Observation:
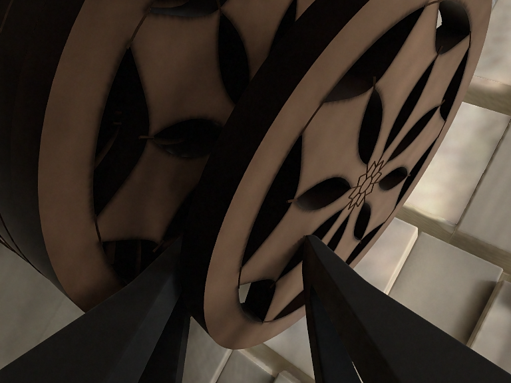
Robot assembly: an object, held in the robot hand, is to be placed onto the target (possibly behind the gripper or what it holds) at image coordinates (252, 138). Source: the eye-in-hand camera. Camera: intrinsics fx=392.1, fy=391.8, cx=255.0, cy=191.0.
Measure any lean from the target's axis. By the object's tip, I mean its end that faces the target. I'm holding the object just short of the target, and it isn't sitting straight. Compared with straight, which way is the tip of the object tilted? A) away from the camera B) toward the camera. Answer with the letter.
A

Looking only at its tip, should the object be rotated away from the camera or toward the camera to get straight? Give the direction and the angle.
Toward the camera, 5°

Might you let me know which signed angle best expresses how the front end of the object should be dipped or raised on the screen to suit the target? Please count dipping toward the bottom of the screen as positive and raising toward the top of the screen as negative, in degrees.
+8°

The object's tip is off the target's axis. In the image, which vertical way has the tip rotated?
Up

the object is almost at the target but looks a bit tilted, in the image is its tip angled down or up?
its tip is angled up.

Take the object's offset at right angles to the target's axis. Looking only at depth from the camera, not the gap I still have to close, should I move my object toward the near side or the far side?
Toward the near side.

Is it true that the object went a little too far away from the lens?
Yes

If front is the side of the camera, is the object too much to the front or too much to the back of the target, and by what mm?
Too much to the back, 23 mm.
